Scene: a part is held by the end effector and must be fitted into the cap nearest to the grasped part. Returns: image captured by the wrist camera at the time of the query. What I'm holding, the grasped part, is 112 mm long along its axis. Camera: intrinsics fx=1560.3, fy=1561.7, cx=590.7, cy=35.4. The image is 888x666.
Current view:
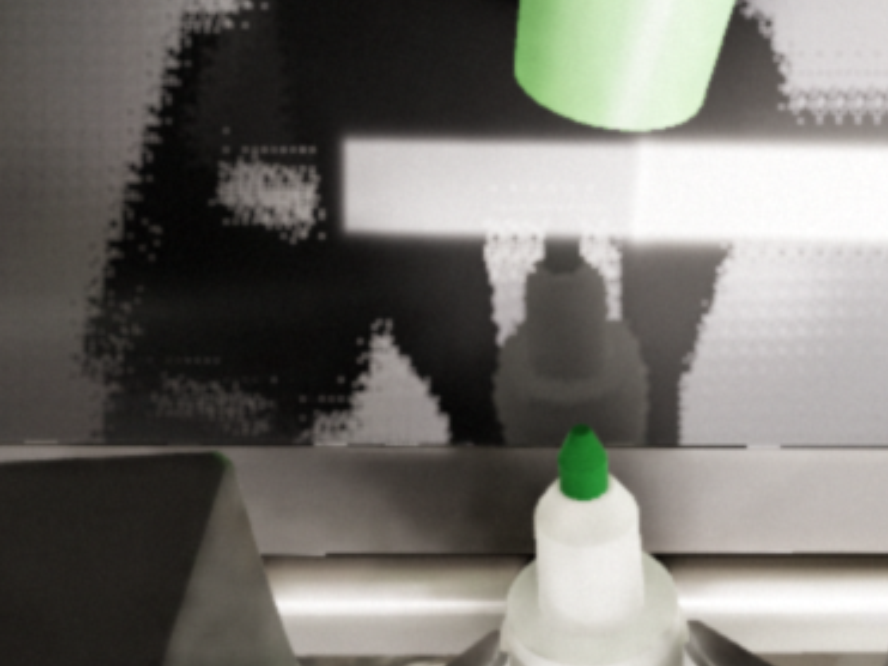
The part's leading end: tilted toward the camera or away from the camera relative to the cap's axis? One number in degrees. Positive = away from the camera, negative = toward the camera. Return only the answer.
+2.2
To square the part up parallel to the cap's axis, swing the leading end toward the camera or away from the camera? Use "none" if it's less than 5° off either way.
none
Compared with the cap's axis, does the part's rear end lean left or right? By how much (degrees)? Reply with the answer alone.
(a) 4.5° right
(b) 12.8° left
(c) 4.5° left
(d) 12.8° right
d
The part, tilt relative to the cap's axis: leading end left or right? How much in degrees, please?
12.8° left
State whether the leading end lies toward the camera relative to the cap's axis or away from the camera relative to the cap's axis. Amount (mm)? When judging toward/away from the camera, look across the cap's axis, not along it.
6.4 mm toward
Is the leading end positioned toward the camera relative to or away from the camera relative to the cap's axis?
toward
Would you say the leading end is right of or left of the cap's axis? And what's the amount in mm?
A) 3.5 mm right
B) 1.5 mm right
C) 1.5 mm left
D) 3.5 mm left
A
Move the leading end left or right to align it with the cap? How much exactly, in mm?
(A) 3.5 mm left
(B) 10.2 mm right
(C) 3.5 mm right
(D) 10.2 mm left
A
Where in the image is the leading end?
(580, 428)
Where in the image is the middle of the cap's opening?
(608, 80)
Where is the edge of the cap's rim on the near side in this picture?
(599, 122)
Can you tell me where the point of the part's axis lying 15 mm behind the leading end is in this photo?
(589, 564)
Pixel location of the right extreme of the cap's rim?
(694, 98)
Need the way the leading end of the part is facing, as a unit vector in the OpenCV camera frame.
[-0.05, -0.92, -0.39]
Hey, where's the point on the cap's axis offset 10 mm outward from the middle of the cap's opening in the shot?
(588, 183)
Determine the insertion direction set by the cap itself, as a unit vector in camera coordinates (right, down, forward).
[0.16, -0.88, -0.45]
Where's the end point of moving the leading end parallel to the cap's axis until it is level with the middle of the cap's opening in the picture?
(644, 127)
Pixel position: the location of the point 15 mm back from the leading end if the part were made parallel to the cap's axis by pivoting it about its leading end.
(553, 555)
